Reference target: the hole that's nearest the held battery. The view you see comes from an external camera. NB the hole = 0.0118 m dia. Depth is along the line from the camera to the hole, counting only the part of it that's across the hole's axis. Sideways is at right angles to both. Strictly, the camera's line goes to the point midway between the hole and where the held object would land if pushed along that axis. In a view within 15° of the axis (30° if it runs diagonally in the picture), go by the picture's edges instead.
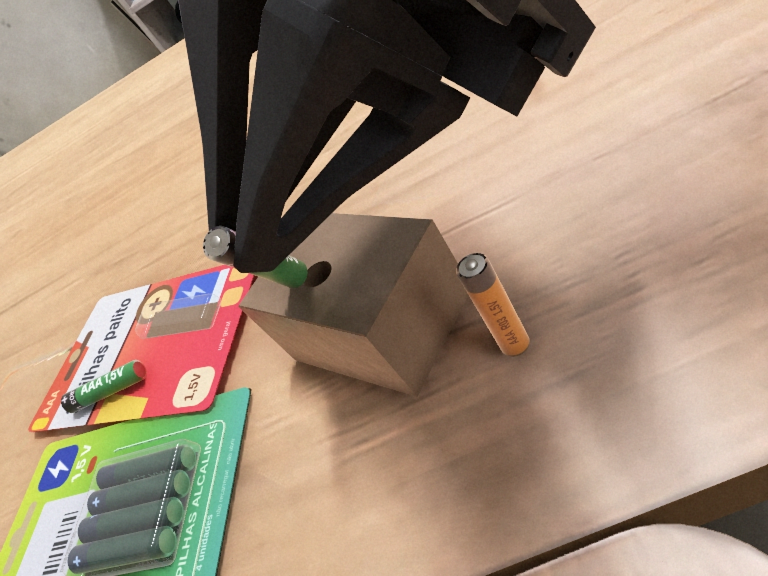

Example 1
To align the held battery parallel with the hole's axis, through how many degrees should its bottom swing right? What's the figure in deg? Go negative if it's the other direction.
-14
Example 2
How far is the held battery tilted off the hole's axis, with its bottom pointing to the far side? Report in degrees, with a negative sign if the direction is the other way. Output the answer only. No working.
+24
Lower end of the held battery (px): (295,274)
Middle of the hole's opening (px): (317,274)
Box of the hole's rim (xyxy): [302, 261, 331, 287]
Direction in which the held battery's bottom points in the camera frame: [0.38, 0.19, 0.90]
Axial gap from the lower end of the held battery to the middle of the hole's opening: 4.7 mm
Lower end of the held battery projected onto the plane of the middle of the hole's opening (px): (302,282)
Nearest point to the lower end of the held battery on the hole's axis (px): (310,265)
